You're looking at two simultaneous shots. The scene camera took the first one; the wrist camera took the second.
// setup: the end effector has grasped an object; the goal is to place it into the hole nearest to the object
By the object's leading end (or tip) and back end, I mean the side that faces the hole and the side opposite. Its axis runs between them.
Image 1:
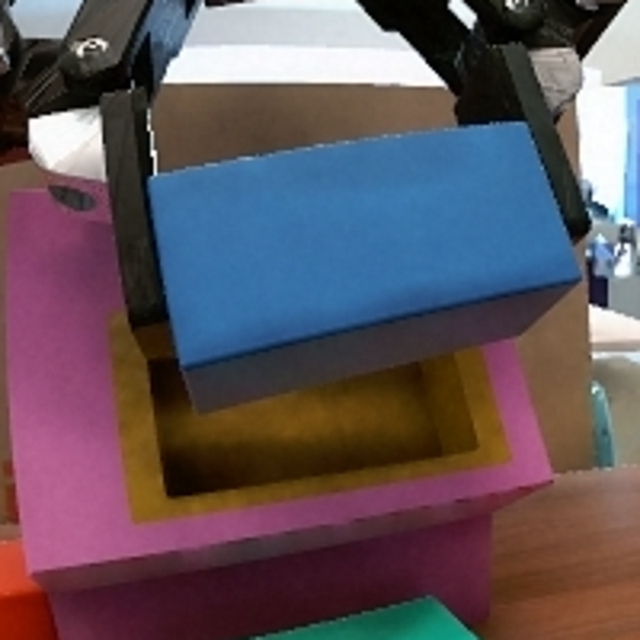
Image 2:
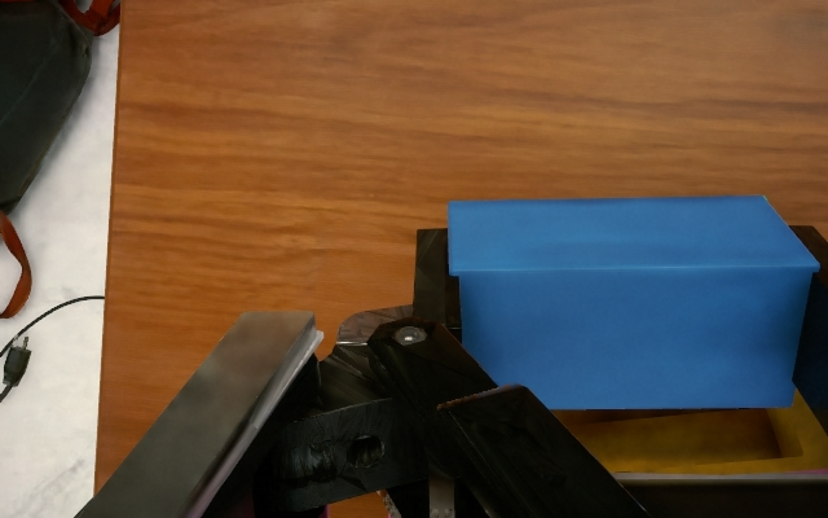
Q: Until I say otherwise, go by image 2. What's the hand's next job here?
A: Tilt the object's back end 10° to the left and 5° nearer to the camera, pivoting on its leading end. Turn it 5° clockwise, as seen from its back end. Shift the object 1.8 mm to the right and 9.7 mm further from the camera. Then slide it straight in.
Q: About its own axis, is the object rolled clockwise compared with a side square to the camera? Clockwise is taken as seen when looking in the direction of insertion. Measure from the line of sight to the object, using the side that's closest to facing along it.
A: No
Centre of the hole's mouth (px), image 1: (316, 391)
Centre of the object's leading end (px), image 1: (345, 296)
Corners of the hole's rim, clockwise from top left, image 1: (143, 326), (441, 306), (480, 450), (166, 499)
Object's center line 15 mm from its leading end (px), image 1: (357, 262)
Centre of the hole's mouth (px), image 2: (622, 413)
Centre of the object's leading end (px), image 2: (607, 365)
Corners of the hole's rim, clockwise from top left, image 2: (475, 378), (764, 347), (805, 456), (468, 484)
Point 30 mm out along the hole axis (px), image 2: (607, 296)
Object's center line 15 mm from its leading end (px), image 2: (612, 296)
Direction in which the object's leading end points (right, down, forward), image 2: [0.03, 0.89, 0.45]
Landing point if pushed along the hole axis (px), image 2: (618, 446)
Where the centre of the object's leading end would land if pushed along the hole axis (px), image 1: (315, 345)
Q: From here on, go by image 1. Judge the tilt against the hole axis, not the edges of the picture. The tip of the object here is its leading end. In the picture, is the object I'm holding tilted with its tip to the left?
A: No
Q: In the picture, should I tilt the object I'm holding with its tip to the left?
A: Yes
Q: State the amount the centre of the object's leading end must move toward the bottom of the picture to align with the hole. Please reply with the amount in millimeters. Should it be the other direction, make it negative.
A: 9.8
